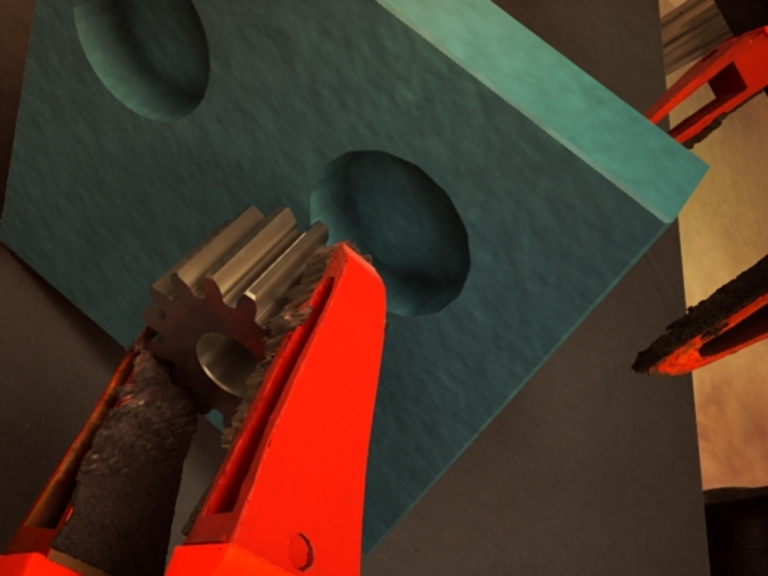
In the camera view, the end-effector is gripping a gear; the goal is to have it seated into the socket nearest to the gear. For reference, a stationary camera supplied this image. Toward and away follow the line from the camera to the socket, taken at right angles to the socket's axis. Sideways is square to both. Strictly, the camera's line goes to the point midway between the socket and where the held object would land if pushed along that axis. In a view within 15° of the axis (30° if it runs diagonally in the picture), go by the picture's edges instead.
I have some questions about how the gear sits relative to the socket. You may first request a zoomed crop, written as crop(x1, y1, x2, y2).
crop(120, 50, 540, 470)
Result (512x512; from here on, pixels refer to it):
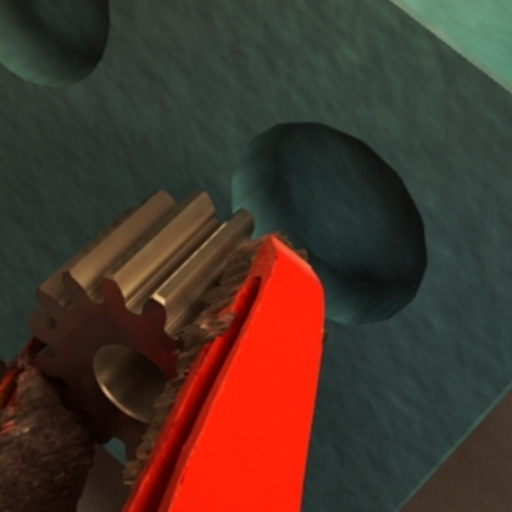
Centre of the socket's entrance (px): (325, 227)
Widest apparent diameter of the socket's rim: 227 px
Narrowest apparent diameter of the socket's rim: 167 px
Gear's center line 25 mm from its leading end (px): (135, 383)
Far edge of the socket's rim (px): (265, 278)
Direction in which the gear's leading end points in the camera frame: [0.46, -0.56, 0.69]
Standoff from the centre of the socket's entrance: 29.8 mm
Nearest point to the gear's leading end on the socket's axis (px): (236, 305)
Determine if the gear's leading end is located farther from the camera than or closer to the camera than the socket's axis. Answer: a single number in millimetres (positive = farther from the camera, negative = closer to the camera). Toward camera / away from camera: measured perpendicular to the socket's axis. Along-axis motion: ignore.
1.5
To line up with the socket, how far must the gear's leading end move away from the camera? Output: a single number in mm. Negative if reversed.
-1.5
